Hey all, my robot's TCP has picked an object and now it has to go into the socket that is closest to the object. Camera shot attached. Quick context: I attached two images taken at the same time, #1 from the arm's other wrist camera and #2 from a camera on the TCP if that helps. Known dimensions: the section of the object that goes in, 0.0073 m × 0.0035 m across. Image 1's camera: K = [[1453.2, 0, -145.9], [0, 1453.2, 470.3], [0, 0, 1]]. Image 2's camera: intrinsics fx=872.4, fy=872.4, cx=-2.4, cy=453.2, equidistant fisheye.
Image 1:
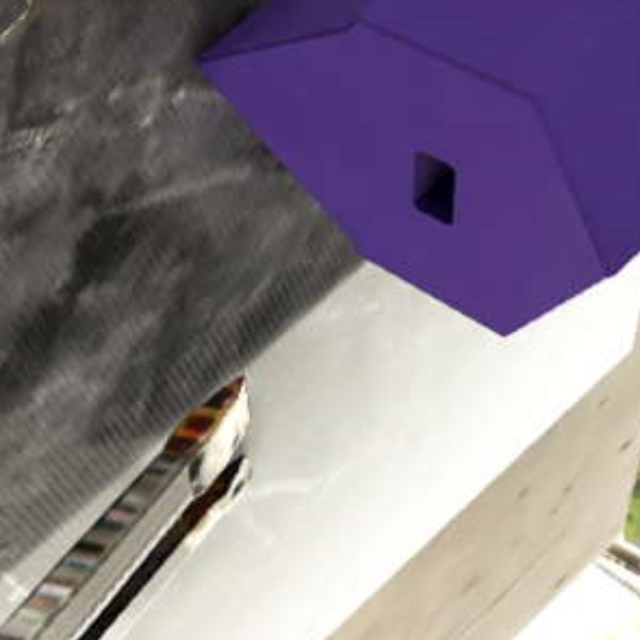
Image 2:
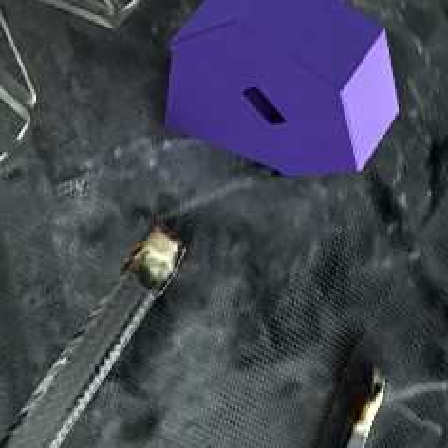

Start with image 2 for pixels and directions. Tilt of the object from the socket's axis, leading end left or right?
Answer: Left
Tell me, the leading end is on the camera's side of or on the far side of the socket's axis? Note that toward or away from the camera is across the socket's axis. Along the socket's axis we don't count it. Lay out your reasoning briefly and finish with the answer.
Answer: Image 2: leading end at [173, 234], socket at [263, 106]
Image 1: leading end at [245, 396], socket at [433, 188]
Let g be the gap along the axis, d the offset away from image 2's camera, and s the offset to the right in image 2
s ≈ 0.5 mm
In image 2 it looks 25.5 mm out along the axis: 0.86 g + 0.52 d = 25.5
In image 1 it looks 3.0 mm across the axis (down is positive): -0.58 d + 0.81 s = 3.0
Solving: g = 32.4 mm, d = -4.5 mm
Answer: Camera's side
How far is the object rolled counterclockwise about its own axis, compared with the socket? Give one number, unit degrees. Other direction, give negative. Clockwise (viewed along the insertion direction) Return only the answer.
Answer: +3
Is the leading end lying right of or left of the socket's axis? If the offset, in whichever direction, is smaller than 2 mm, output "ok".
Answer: ok
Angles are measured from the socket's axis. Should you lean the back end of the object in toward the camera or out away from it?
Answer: away
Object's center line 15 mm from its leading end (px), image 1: [154, 501]
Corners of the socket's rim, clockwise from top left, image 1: [414, 147], [456, 168], [452, 227], [412, 207]
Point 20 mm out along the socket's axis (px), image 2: [205, 185]
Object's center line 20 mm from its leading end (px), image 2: [108, 328]
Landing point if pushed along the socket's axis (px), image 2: [273, 97]
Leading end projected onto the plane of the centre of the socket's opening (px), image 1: [469, 196]
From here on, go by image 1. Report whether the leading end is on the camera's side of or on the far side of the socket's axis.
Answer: Camera's side
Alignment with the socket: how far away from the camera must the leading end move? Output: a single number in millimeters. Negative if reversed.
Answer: +3.4
